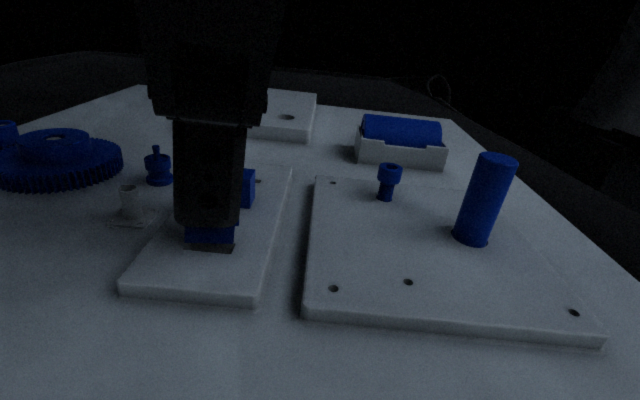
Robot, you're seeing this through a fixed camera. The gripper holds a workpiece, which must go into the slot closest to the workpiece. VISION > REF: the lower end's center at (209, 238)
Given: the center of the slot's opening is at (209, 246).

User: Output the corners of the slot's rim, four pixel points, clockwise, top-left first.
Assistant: (189, 238), (235, 243), (230, 254), (182, 249)
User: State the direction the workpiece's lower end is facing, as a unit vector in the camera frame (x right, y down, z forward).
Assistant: [-0.18, 0.88, 0.44]
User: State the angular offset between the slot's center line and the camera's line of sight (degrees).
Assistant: 53.7
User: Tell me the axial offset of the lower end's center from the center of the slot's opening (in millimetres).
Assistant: 4
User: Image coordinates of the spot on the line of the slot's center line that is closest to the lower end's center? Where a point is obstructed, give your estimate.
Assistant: (209, 238)
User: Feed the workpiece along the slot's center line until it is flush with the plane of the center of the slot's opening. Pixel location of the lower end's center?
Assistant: (210, 246)
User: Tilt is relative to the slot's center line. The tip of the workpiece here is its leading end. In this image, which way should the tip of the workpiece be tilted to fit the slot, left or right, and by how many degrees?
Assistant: Right, 5.1 degrees
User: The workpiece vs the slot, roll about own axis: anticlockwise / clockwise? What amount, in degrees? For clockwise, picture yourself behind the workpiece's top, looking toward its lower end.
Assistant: 12.9° anticlockwise
